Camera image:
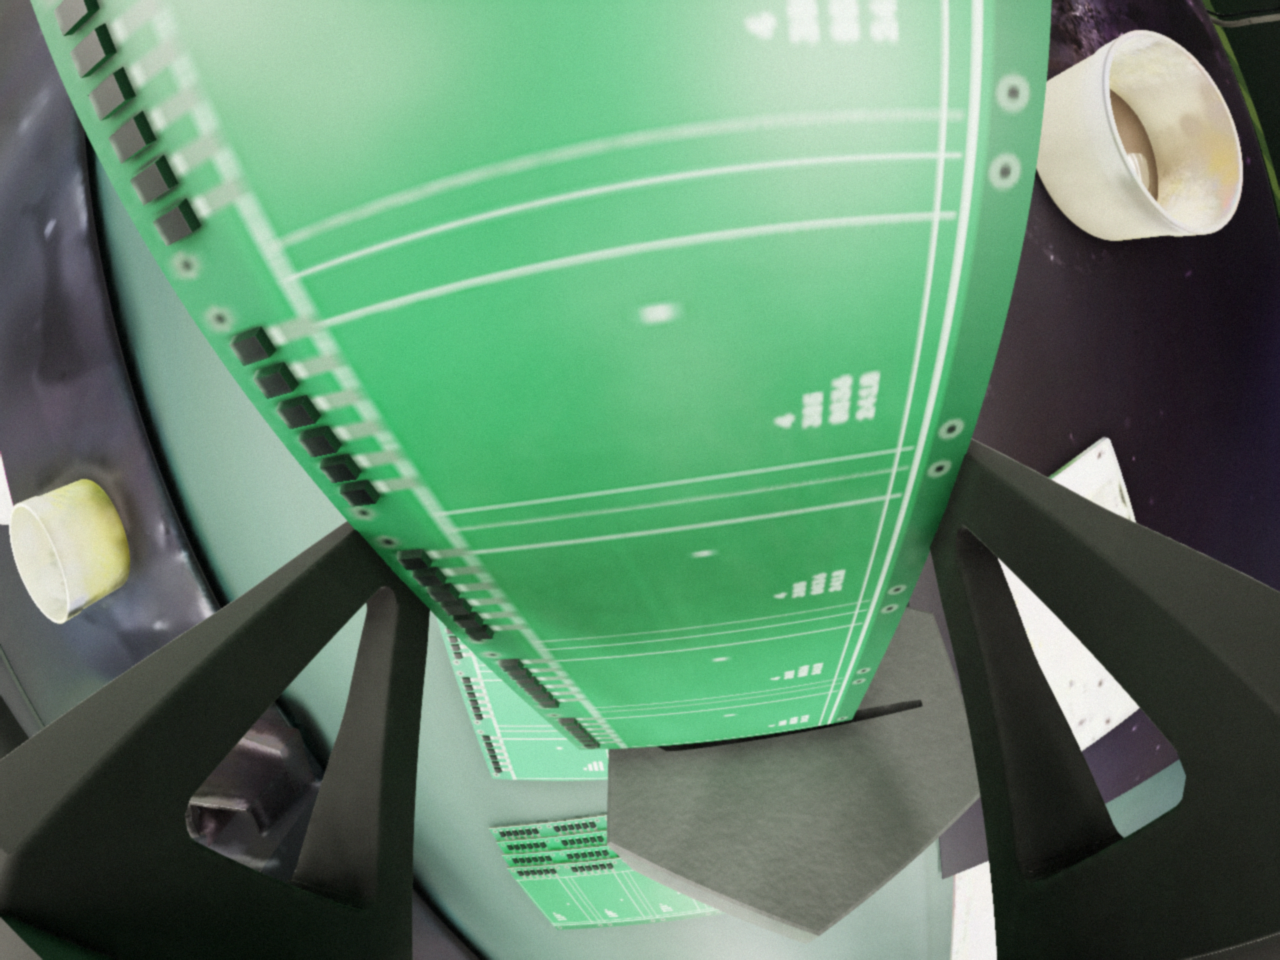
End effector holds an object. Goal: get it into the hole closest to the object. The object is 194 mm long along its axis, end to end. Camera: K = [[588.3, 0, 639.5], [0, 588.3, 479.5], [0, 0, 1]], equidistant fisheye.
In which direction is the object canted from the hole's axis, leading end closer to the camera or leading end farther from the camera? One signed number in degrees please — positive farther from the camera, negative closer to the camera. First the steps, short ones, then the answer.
Leading end at (714, 738)
50 mm back along its center line: (699, 681)
If it were straight, that would be at (699, 650)
The difference has a component of 30.2 px closer to the camera
At about 3.95 px/mm, that's 30.2 / 3.95 = 7.6 mm
Its rear end leans asin(7.6 / 50) = 9° that way, so its leading end points farther from the camera
Answer: +9

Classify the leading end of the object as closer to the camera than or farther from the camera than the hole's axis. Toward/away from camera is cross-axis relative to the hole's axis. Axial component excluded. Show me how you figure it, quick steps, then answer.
Leading end at (714, 738), hole at (790, 725)
Gap along the axis ≈ 5.7 mm
Pushed straight in, it lands at (715, 745)
Its miss has a component of 15.9 px closer to the camera
Scale that way ≈ 3.0 px/mm
Offset = 15.9 / 3.0 = 5.3 mm
Answer: closer
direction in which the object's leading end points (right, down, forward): [0.18, 0.63, 0.76]
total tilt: 9°
